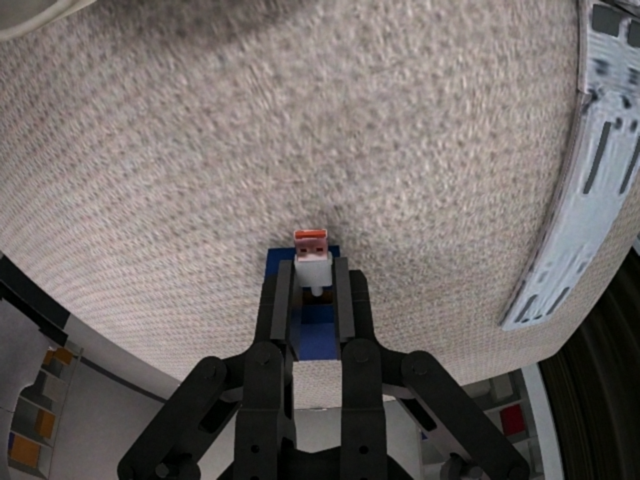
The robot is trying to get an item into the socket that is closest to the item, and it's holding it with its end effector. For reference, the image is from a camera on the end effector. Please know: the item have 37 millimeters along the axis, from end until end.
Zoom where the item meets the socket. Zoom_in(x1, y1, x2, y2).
zoom_in(260, 210, 380, 330)
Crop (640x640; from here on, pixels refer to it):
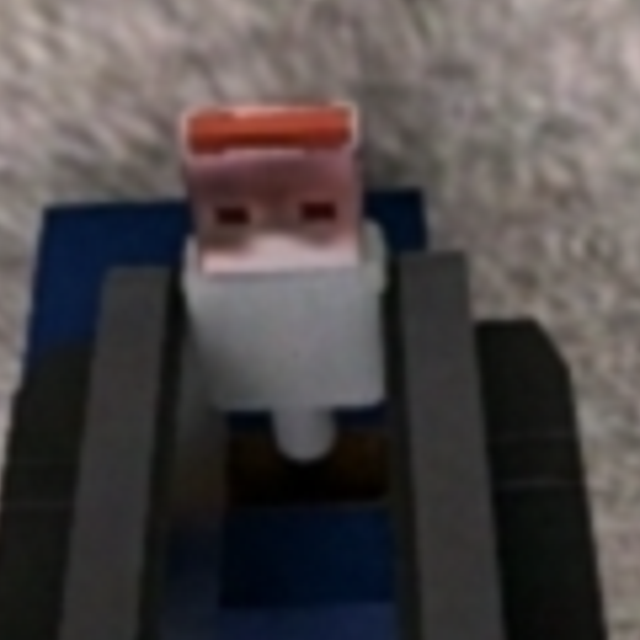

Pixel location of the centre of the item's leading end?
(305, 437)

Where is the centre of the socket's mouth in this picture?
(303, 468)

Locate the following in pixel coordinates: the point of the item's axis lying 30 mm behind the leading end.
(276, 198)

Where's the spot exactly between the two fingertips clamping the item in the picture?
(296, 399)

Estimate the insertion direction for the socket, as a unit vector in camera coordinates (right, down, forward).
[0.05, 0.70, 0.71]

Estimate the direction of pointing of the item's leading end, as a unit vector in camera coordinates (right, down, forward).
[0.06, 0.70, 0.71]

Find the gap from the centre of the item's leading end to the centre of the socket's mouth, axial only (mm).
7 mm

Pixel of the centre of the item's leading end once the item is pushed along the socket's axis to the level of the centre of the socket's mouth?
(309, 479)

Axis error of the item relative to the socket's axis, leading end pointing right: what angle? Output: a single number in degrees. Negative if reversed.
1

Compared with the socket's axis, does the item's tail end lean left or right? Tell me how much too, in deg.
Left, 1°

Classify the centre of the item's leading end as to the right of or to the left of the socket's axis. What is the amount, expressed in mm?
0 mm

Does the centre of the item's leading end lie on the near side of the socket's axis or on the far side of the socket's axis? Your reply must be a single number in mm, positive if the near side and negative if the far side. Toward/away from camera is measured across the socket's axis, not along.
1

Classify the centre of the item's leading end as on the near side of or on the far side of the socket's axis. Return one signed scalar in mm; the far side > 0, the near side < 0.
-1

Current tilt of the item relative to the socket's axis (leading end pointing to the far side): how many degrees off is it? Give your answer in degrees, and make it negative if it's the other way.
0
